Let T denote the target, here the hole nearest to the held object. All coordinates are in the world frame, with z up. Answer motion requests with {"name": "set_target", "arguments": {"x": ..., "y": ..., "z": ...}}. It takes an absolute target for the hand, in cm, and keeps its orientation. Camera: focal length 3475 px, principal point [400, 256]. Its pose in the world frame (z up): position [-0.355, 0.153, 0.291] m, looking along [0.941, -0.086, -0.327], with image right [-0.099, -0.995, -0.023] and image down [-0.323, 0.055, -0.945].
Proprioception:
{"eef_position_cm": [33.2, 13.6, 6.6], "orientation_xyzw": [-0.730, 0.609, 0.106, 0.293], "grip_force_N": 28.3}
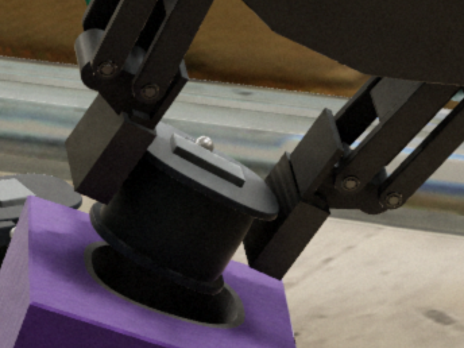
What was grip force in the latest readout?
28.3 N
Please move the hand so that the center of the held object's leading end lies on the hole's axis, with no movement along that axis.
{"name": "set_target", "arguments": {"x": 33.0, "y": 13.2, "z": 6.4}}
